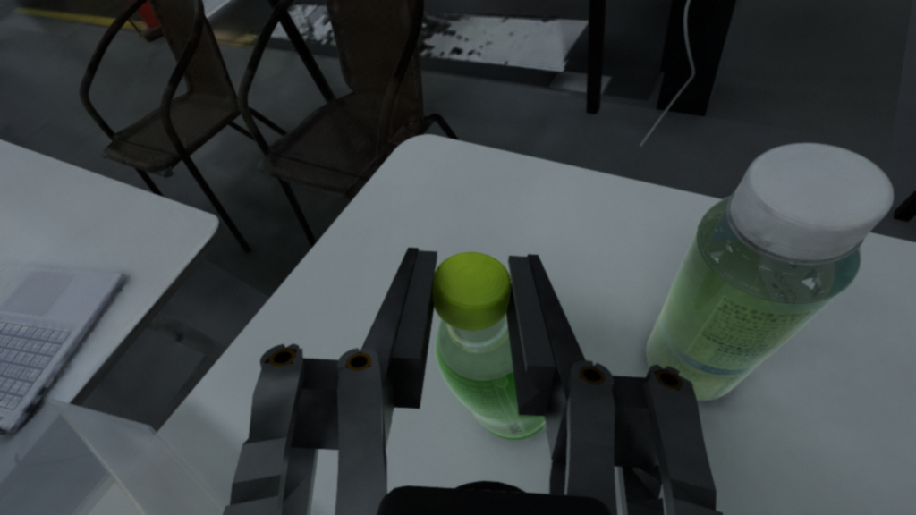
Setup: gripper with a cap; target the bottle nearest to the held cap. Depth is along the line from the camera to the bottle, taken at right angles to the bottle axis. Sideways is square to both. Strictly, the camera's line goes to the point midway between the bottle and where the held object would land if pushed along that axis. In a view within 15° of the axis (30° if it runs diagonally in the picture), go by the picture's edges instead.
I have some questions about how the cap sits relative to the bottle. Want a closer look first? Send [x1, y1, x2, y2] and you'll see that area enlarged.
[420, 230, 550, 360]
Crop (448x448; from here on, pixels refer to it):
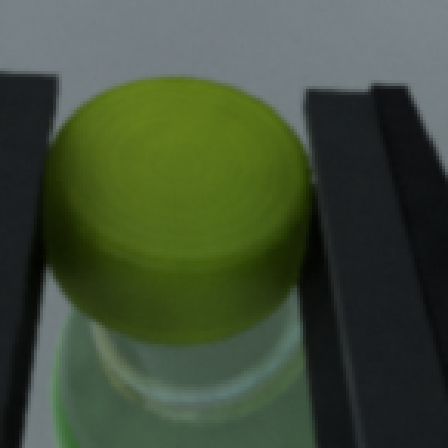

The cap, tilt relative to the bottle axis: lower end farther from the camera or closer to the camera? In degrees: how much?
Closer, 6°

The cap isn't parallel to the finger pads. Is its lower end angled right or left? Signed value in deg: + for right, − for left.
0

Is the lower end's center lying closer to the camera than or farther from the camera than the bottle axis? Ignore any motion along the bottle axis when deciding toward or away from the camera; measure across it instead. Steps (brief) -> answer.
Lower end at (173, 237), bottle at (180, 258)
Gap along the axis ≈ 14.3 mm
Pushed straight on, it lands at (197, 289)
Its miss has a component of 35.2 px closer to the camera
Scale that way ≈ 7.0 px/mm
Offset = 35.2 / 7.0 = 5.0 mm
So: Closer

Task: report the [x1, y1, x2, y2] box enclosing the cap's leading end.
[43, 143, 305, 345]

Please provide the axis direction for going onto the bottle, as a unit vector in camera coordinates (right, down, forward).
[0.23, 0.54, 0.81]

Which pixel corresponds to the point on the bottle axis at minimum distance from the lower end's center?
(156, 205)

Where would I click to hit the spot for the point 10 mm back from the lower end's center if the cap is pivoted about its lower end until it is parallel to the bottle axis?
(155, 196)
